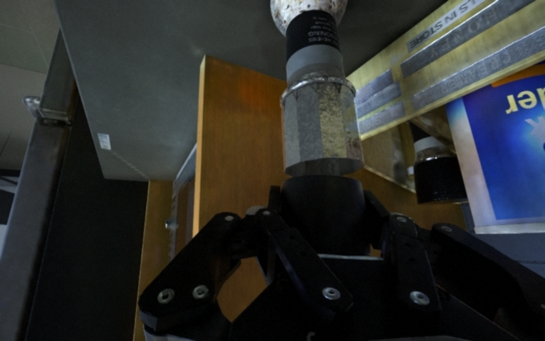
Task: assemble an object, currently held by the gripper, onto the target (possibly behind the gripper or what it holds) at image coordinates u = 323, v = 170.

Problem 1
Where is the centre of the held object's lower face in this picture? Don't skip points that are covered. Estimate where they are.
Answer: (320, 183)
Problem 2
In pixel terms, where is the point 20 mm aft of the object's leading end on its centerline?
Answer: (320, 213)
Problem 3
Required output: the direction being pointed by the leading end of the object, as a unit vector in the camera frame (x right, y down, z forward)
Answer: [0.05, -0.97, 0.25]
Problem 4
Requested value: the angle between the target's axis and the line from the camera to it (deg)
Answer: 75
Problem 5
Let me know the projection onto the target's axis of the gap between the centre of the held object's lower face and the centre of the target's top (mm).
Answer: 6
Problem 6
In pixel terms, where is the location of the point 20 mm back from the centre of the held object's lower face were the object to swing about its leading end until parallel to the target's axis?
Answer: (323, 213)
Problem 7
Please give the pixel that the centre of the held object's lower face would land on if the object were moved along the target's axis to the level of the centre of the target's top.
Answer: (319, 174)
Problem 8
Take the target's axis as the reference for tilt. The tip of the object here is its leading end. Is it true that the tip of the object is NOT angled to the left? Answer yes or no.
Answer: yes
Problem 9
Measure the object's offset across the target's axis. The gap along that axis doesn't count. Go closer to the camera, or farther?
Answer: Closer.
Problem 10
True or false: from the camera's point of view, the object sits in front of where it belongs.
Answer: False
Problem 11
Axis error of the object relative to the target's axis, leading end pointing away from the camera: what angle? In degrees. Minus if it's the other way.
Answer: 0
